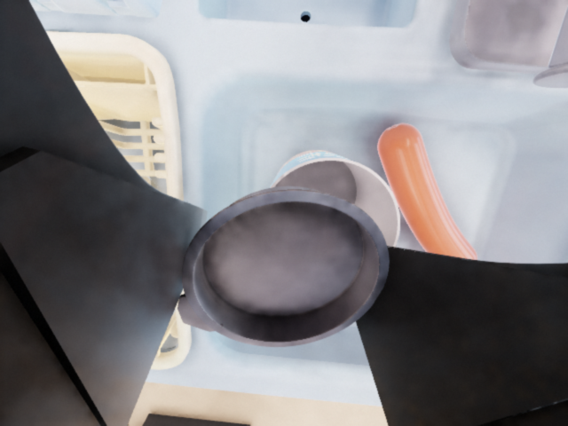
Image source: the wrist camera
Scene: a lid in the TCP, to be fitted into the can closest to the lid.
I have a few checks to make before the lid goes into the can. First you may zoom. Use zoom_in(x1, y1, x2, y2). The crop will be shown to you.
zoom_in(170, 40, 500, 370)
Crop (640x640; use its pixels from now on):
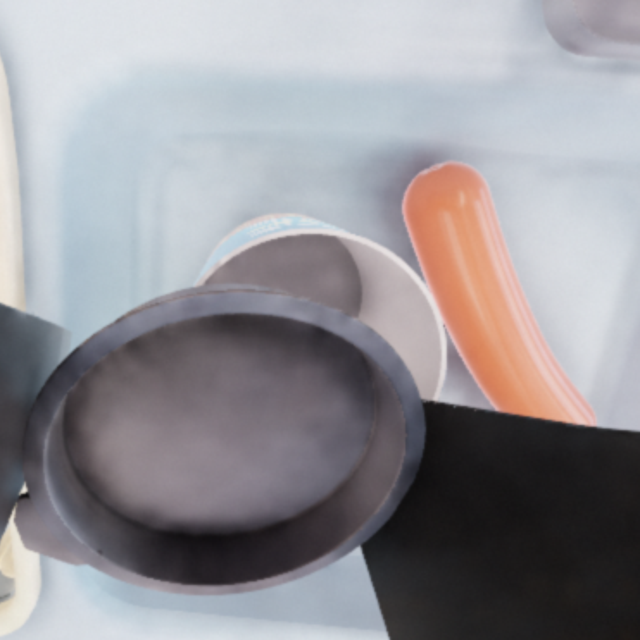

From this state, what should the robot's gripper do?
Tilt the lid's tail end 6° left and 14° towards the camera, pivoting on its leading end. Move the lid 18 mm right and 2 mm towards the camera. Then slide it straight in.
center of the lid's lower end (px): (223, 428)
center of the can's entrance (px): (305, 368)
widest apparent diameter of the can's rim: 270 px
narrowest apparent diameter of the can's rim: 248 px
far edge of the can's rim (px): (314, 484)
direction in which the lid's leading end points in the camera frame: [-0.08, -0.49, 0.87]
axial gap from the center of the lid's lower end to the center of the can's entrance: 21 mm
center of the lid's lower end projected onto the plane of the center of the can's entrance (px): (227, 385)
